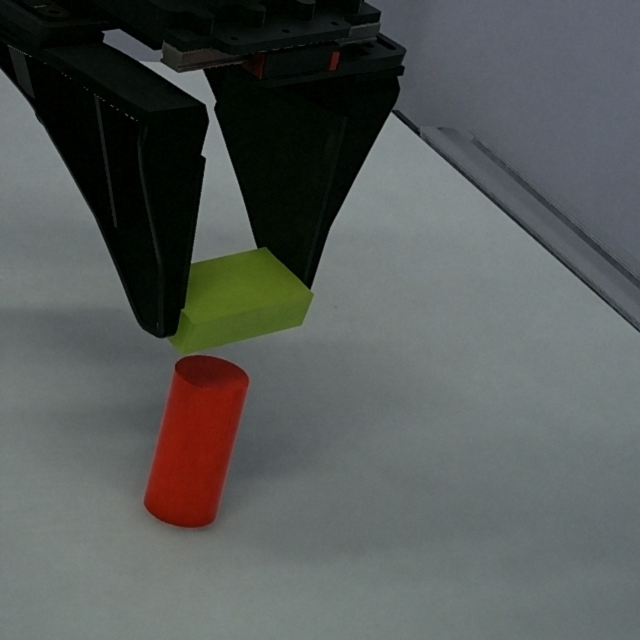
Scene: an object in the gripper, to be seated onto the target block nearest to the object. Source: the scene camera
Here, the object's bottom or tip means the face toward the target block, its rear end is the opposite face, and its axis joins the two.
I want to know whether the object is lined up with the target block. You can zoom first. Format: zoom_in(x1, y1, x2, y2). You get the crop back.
zoom_in(110, 190, 390, 470)
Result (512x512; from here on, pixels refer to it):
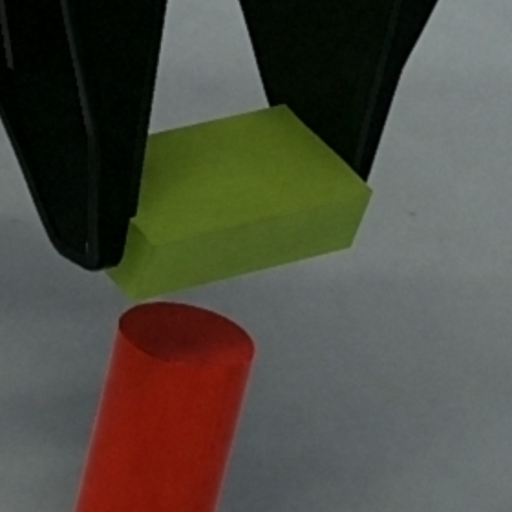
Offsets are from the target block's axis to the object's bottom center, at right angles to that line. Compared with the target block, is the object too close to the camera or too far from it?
Too far
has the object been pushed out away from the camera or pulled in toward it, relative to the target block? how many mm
pushed out away from the camera, 1.4 mm
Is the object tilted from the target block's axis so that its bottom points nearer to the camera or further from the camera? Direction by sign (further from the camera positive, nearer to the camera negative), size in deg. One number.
+11
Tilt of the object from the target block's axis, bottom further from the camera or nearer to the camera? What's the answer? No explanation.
Further
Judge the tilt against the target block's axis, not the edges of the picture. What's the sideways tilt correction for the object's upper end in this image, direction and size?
Left, 6°
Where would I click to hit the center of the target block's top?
(187, 333)
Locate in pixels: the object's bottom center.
(200, 230)
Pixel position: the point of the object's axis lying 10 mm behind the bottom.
(217, 185)
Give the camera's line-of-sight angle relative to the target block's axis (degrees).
64 degrees
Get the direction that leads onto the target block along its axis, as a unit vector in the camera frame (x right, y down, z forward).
[-0.23, 0.89, 0.40]
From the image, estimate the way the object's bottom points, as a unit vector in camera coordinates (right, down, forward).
[-0.32, 0.77, 0.56]
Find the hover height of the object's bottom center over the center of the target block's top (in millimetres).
19.2 mm
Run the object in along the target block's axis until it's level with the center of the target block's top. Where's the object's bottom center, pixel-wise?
(177, 327)
